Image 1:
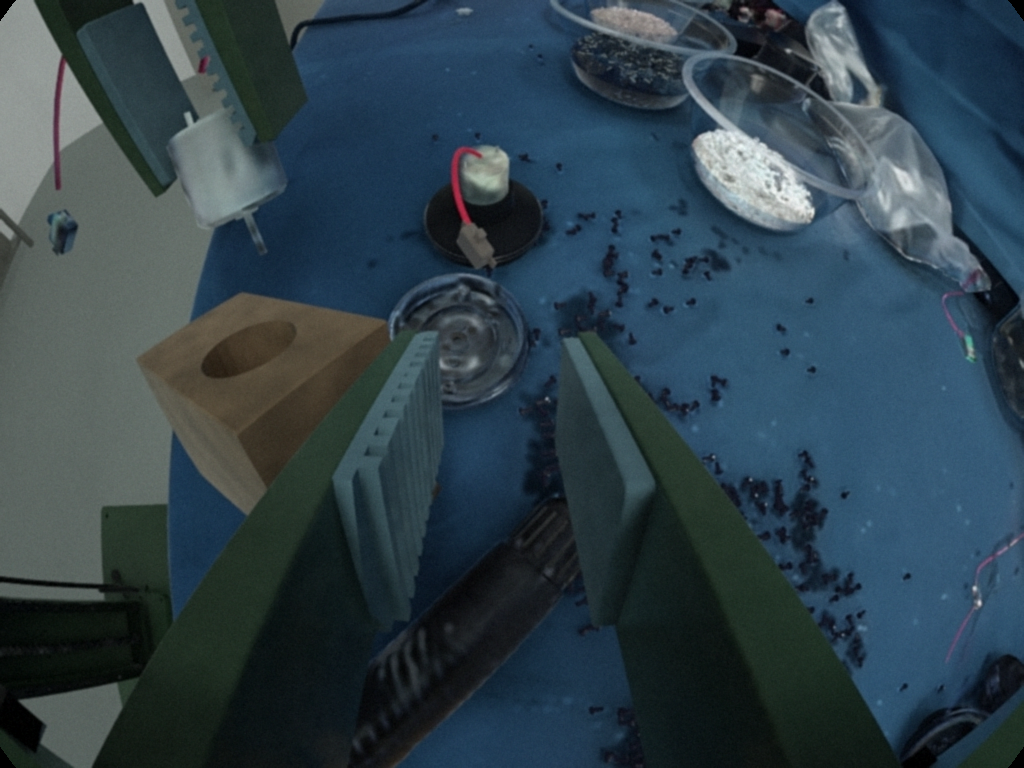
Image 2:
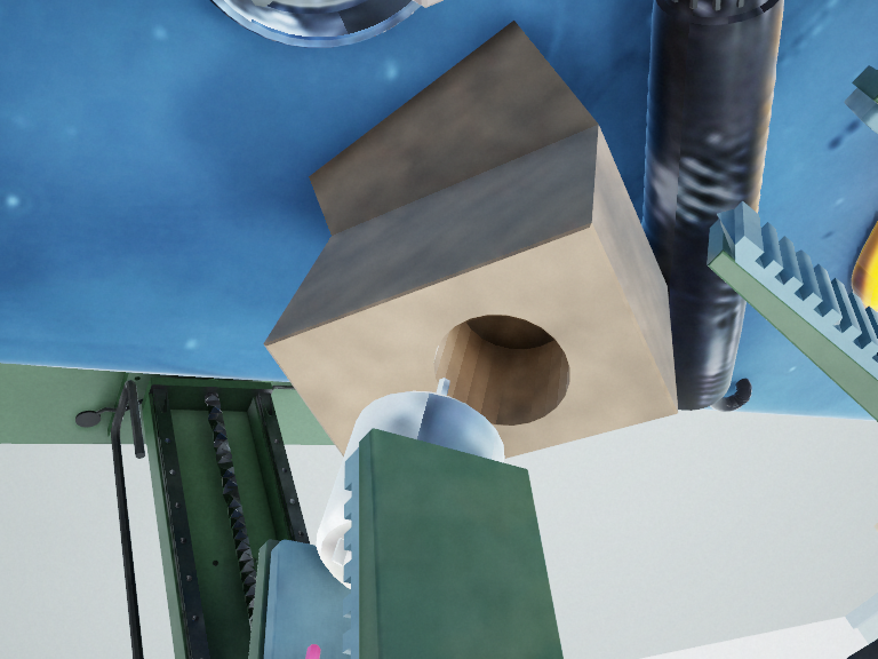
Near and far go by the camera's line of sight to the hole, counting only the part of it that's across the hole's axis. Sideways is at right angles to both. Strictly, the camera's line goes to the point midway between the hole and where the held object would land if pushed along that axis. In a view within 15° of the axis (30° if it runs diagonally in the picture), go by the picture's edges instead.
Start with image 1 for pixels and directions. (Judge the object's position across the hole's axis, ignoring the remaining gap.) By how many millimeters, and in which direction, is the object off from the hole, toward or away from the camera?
7.4 mm away from the camera
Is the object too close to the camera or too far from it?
Too far
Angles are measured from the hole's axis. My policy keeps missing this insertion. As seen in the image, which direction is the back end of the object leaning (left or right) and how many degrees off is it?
Left, 8 degrees
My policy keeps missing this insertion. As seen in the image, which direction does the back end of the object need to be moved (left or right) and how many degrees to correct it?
Right, 8 degrees
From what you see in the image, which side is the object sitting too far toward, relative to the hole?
The right
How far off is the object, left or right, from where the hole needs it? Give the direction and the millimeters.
11.2 mm right
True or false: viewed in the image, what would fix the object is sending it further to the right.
False
